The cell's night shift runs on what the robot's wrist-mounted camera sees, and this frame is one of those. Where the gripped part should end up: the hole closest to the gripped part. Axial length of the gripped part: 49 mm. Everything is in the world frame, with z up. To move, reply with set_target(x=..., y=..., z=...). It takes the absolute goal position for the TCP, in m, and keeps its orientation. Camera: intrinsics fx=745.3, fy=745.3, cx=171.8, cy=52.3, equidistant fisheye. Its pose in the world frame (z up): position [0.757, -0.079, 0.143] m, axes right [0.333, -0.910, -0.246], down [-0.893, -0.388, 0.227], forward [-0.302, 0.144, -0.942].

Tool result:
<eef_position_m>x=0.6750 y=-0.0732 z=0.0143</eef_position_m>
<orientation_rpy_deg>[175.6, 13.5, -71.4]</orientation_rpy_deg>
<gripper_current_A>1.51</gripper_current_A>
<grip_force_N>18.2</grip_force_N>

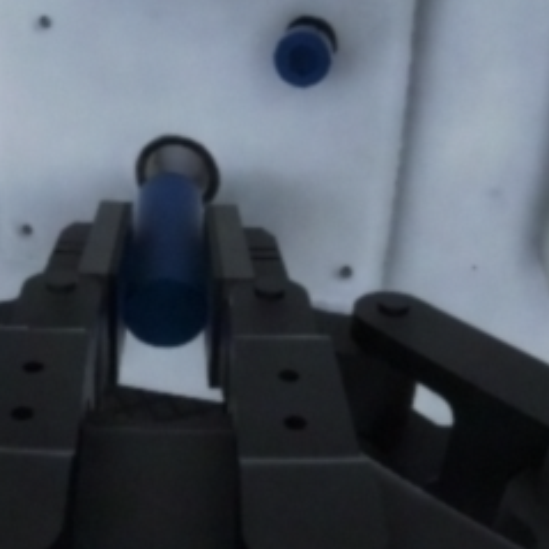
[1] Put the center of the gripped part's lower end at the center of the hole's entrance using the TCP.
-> set_target(x=0.6743, y=-0.0713, z=-0.0010)

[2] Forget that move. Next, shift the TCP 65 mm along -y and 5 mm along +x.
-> set_target(x=0.6800, y=-0.1382, z=0.0143)
